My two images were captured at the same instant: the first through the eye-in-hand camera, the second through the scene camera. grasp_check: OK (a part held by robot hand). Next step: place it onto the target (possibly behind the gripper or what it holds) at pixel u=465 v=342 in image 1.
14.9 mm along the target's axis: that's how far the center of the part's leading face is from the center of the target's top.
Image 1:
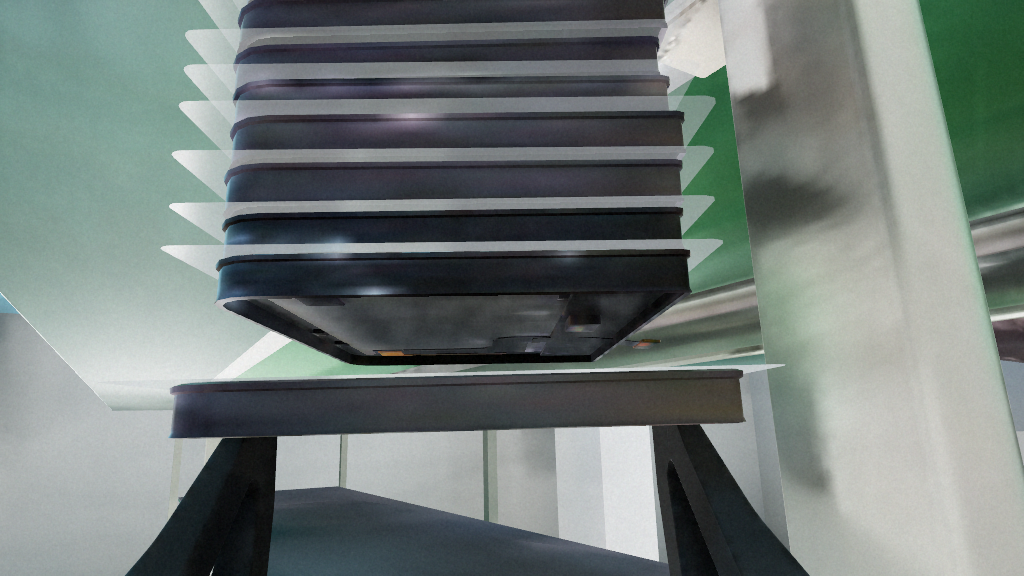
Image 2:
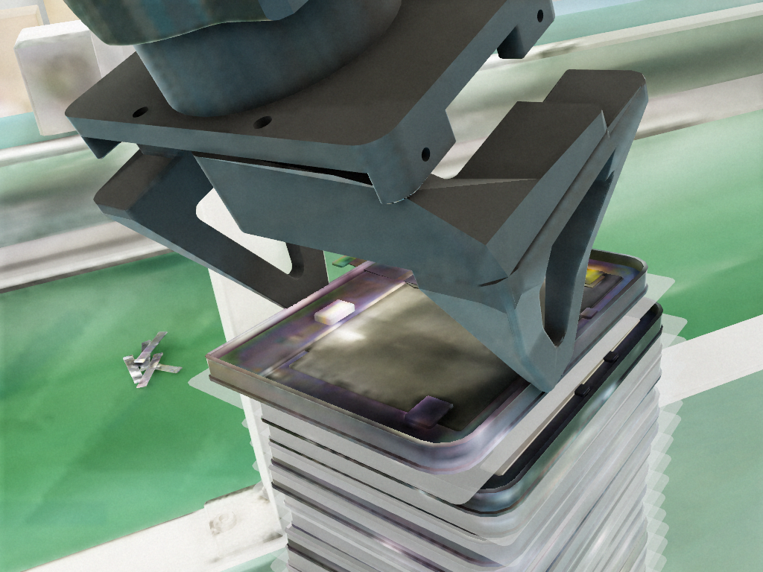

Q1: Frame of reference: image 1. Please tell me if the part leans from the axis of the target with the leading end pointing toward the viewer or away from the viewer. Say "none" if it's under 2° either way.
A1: none
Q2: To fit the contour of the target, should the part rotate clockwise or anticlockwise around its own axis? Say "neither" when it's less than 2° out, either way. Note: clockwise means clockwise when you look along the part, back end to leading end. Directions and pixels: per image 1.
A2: neither
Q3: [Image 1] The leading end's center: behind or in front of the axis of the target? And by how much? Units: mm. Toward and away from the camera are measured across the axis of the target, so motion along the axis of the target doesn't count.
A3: 14.7 mm in front
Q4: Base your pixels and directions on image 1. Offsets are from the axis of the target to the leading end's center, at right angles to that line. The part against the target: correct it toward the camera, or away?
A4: away
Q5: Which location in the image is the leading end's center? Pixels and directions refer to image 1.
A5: (467, 393)
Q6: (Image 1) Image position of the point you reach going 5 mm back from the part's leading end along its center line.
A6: (467, 414)
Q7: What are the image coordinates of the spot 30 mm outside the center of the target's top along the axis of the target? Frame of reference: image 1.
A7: (466, 454)
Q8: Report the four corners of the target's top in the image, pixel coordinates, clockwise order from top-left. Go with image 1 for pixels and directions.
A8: (190, 300), (697, 289), (595, 362), (351, 368)
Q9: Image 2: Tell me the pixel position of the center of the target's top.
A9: (474, 347)
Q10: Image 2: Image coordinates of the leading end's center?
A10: (444, 328)
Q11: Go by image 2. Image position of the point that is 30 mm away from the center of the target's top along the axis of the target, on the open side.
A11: (469, 268)
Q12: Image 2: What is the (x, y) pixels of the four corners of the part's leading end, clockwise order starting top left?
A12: (184, 383), (435, 232), (677, 279), (461, 508)
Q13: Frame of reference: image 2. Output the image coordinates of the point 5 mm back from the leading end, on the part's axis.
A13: (443, 314)
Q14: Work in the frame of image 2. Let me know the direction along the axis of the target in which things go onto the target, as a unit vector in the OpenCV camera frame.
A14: [0.11, 0.89, 0.44]
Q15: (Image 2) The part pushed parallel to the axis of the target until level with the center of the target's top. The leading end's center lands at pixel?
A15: (447, 367)
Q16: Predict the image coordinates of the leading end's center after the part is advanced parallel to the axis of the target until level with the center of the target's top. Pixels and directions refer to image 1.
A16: (466, 334)
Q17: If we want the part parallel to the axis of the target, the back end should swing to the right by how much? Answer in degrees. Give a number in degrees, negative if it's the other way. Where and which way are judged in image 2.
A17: 0
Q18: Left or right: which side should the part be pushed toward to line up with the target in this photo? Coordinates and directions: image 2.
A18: right
